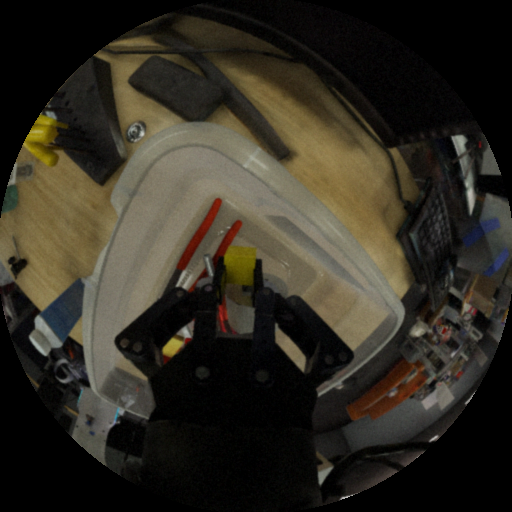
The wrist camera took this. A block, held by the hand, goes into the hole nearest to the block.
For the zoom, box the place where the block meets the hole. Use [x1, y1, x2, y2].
[180, 210, 300, 330]
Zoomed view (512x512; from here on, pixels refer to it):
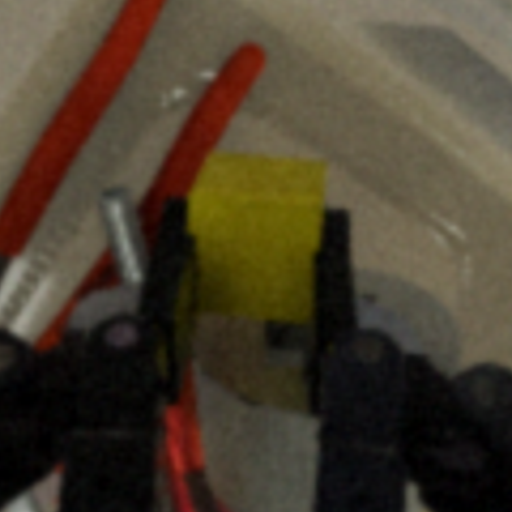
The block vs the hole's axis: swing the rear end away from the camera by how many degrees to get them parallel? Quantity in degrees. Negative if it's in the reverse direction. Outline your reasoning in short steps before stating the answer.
If it were straight, the block would be seen about 60° from end-on
It's seen about 61° from end-on
Its rear end leans 61 - 60 = 1° away from the camera, so its leading end points toward the camera
=> -1
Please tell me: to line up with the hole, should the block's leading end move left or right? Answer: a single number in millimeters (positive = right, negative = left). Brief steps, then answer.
Leading end at (255, 287), hole at (325, 328)
Gap along the axis ≈ 10.5 mm
Pushed straight in, it lands at (257, 329)
Its miss has a component of 67.7 px left
Scale that way ≈ 4.63 px/mm
Offset = 67.7 / 4.63 = 14.6 mm
=> 14.6
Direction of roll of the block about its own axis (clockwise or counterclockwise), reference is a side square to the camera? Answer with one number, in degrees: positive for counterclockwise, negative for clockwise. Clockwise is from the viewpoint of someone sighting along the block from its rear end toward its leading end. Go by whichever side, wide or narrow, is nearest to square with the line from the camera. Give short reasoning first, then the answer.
Across its leading end, its midline runs from (197, 281) to (314, 293)
Square to the camera, that would run from (196, 284) to (314, 291)
So it's rolled about 5° clockwise
=> -5
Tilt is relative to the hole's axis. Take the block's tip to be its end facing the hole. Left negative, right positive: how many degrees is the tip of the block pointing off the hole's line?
-5°
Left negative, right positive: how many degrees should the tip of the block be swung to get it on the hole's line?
5°
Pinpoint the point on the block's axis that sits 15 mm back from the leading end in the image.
(259, 222)
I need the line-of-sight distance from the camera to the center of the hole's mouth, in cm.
16.5 cm
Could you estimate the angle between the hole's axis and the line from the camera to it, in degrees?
57
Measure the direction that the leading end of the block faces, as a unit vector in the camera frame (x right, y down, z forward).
[-0.09, 0.93, 0.37]
